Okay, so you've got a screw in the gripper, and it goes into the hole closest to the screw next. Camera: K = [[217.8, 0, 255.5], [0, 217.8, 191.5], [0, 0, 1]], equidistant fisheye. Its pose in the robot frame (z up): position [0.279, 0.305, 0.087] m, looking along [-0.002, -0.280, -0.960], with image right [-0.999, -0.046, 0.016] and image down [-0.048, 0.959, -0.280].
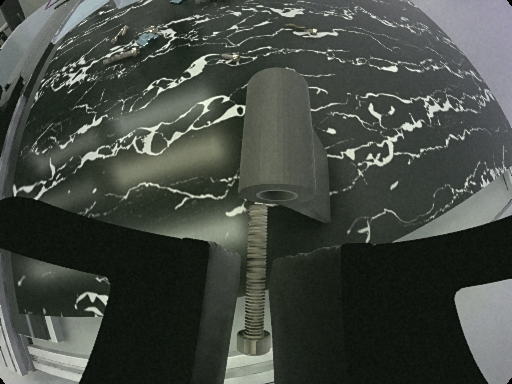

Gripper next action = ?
Move the screw 5.9 mm to the right and 2.4 mm further from the camera. Then guide it straight in.
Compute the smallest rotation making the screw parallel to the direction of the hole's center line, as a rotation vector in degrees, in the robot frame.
[-2, 0, -1]
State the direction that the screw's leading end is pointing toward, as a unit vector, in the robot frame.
[0.01, -1.00, -0.03]
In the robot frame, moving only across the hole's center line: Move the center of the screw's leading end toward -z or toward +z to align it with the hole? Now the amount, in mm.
2.1 mm -z
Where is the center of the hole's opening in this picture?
(277, 195)
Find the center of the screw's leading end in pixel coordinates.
(258, 205)
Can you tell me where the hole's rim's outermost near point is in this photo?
(277, 190)
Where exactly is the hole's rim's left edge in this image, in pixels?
(259, 195)
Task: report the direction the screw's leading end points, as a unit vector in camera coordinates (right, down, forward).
[0.03, -0.95, 0.31]
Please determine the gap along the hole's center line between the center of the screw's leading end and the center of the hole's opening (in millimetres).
4.1
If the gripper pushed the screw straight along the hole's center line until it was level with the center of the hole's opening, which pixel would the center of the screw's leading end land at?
(258, 193)
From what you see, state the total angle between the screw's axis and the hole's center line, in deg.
2
